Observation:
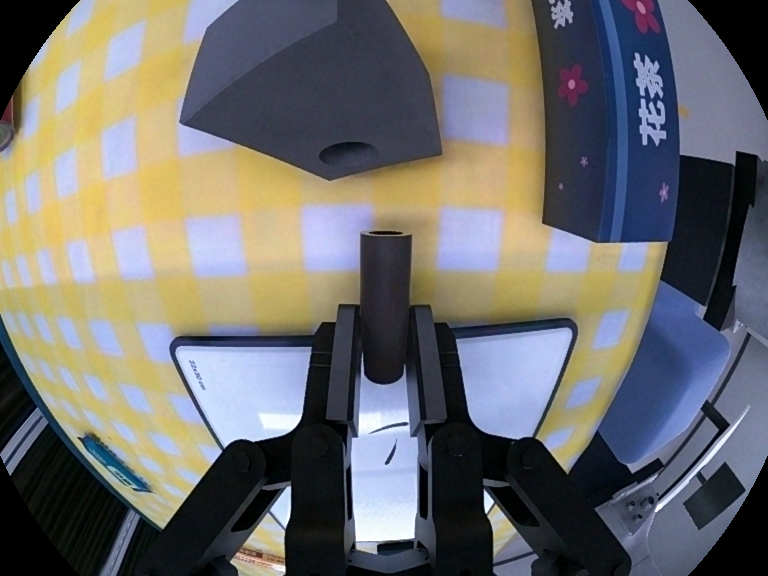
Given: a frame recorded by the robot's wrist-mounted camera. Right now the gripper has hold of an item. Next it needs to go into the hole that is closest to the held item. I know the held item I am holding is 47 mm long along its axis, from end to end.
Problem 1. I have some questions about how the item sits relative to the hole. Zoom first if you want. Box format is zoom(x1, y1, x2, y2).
zoom(160, 80, 540, 460)
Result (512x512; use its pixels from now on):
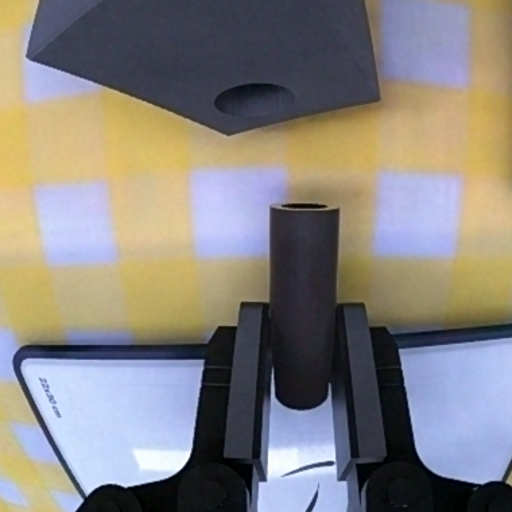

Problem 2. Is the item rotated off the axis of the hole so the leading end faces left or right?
Right

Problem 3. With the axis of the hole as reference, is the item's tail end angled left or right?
Left
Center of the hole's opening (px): [254, 101]
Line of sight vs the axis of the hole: 65°
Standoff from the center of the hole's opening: 21 mm
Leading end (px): [304, 204]
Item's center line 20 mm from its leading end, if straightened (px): [310, 297]

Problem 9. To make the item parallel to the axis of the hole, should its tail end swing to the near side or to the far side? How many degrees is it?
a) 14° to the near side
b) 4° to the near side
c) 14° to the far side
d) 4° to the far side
a

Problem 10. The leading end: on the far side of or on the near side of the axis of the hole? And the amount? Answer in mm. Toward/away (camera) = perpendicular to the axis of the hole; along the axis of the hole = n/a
Far side, 9 mm

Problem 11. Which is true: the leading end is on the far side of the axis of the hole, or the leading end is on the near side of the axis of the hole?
Far side
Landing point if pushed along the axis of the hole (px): [297, 115]
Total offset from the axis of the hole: 13 mm
